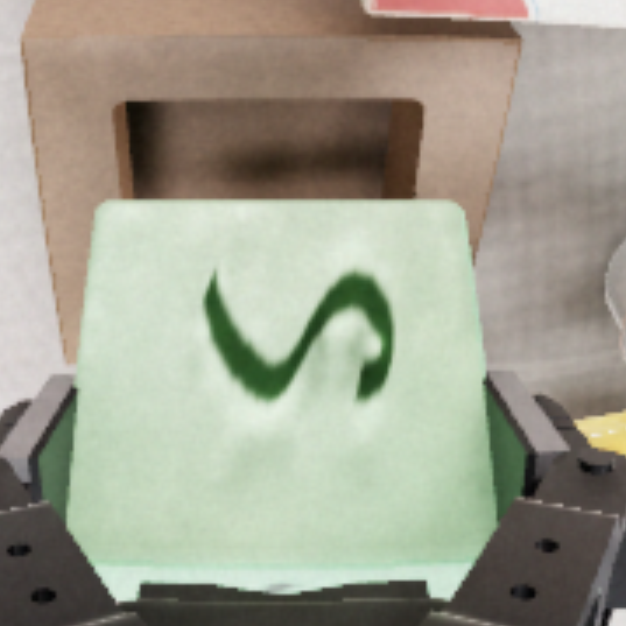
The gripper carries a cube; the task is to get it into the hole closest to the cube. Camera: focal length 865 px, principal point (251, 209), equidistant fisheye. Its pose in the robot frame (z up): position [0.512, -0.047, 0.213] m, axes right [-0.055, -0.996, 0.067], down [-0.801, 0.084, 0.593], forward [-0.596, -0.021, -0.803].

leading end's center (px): (281, 284)
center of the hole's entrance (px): (269, 223)
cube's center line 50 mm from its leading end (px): (283, 504)
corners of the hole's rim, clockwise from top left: (112, 100), (433, 99), (394, 320), (129, 327)
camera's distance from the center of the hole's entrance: 21.5 cm
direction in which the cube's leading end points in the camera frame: [0.01, -0.83, 0.56]
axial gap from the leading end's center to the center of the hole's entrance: 26.7 mm
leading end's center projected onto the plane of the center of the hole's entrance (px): (271, 212)

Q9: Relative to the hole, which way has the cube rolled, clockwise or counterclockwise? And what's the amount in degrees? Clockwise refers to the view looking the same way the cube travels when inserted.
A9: counterclockwise, 2.8 deg

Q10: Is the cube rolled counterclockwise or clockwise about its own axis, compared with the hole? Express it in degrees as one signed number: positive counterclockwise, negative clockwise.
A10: 2.8

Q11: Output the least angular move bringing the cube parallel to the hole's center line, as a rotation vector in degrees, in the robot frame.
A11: [5, 19, 0]

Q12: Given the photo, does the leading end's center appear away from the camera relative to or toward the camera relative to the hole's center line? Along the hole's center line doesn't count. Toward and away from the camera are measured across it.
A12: toward

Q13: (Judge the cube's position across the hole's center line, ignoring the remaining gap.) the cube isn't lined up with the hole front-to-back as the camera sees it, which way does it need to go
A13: back, away from the camera

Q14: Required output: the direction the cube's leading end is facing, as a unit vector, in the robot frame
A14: [0.33, -0.09, -0.94]

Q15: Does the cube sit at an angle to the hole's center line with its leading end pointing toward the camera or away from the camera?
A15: toward

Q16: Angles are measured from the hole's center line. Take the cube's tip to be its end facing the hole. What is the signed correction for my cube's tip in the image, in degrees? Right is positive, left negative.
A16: -6.4°

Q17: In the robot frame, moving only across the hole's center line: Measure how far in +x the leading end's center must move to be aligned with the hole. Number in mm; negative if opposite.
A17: -3.1

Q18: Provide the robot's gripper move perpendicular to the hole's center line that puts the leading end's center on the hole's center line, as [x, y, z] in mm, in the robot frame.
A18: [-3.1, 0.7, 0.0]
